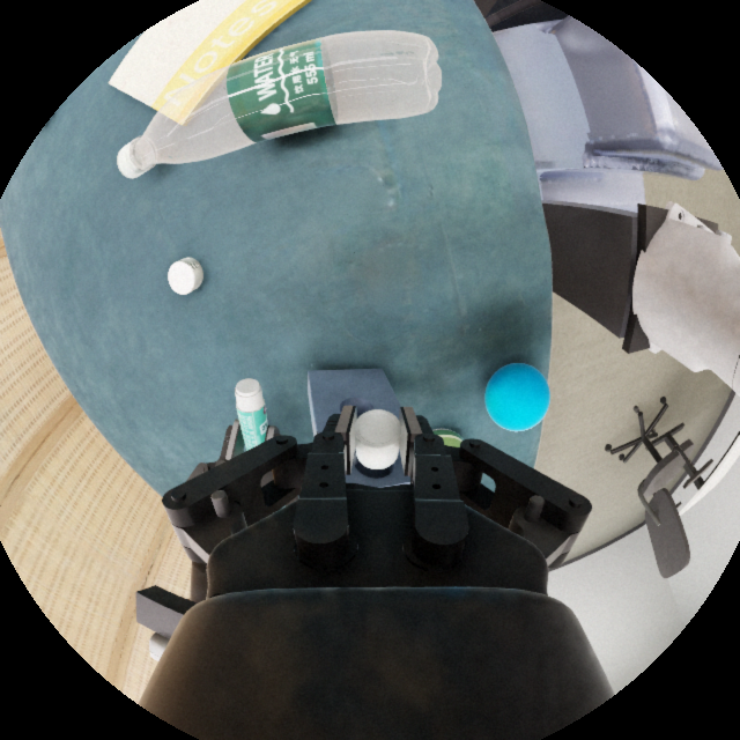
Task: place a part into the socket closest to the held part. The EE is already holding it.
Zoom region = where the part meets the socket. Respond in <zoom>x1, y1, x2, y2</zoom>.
<zoom>330, 380, 450, 500</zoom>
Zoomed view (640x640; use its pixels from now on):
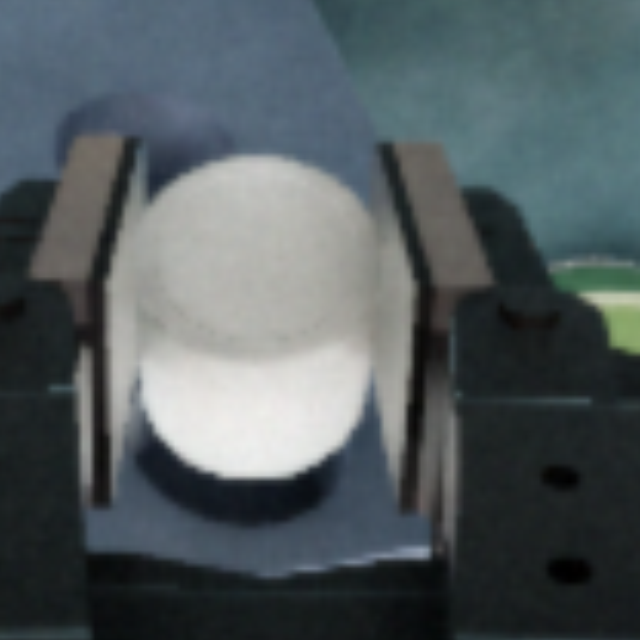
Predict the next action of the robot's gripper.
Swing the part's rear end 6 degrees right and 12 degrees farther from the camera, pivoting on its leading end. Shift the part 0.6 mm closer to the camera. Then slide it straight in.
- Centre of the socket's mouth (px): (239, 434)
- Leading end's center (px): (253, 379)
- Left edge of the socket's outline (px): (129, 408)
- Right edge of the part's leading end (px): (365, 397)
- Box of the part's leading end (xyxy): [141, 285, 365, 480]
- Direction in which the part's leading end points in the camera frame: [0.01, 0.72, 0.69]
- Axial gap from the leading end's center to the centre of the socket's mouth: 9.4 mm
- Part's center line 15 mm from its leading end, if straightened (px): (274, 286)
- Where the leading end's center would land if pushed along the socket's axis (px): (241, 430)
